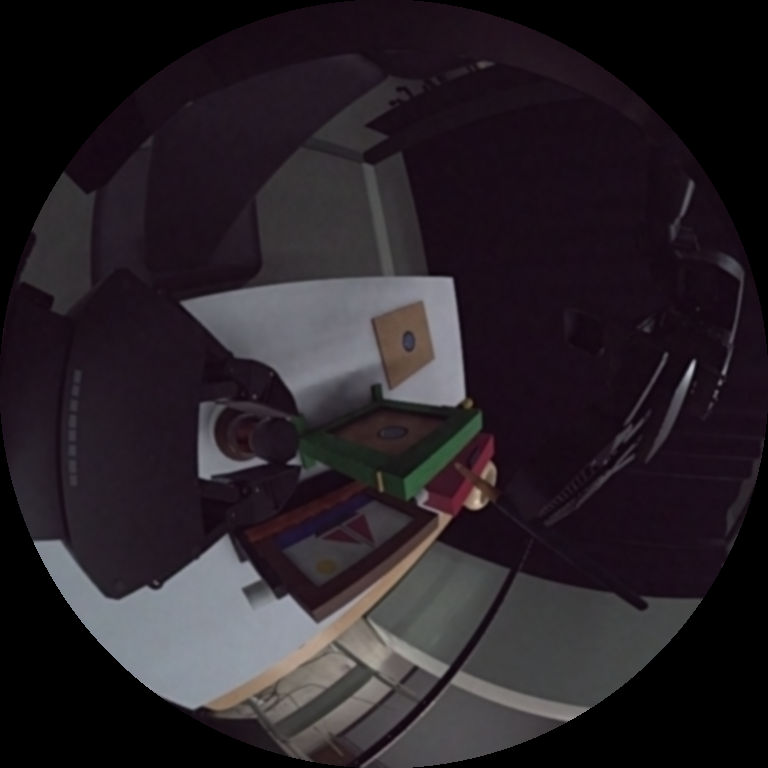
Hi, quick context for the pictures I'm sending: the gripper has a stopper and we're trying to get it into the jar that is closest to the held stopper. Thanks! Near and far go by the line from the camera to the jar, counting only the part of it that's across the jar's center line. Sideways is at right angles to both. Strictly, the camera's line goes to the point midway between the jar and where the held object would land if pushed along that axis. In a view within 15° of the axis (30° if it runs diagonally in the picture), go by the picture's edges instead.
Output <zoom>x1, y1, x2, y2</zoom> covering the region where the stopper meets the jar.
<zoom>210, 390, 310, 490</zoom>
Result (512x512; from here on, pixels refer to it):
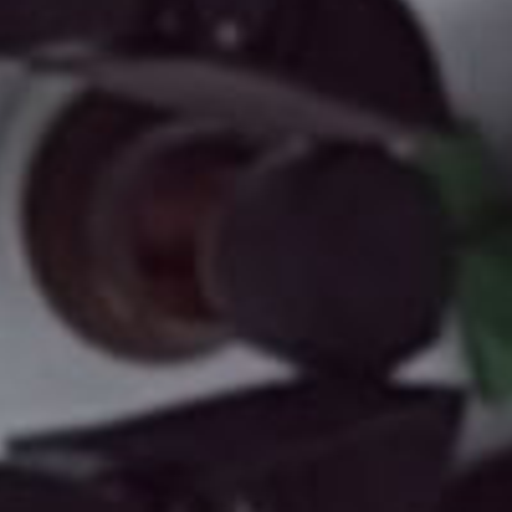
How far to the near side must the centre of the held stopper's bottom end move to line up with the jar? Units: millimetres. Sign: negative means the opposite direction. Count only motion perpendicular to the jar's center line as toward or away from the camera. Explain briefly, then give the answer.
Leading end at [248, 258], jar at [209, 244]
Gap along the axis ≈ 10.4 mm
Pushed straight in, it lands at [223, 242]
Its miss has a component of 10.6 px to the far side
Scale that way ≈ 5.96 px/mm
Offset = 10.6 / 5.96 = 1.8 mm
Answer: 1.8
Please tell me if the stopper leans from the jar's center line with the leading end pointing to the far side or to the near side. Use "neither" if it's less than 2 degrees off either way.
Near side
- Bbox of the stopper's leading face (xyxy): [194, 189, 298, 327]
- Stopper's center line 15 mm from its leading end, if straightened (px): [287, 285]
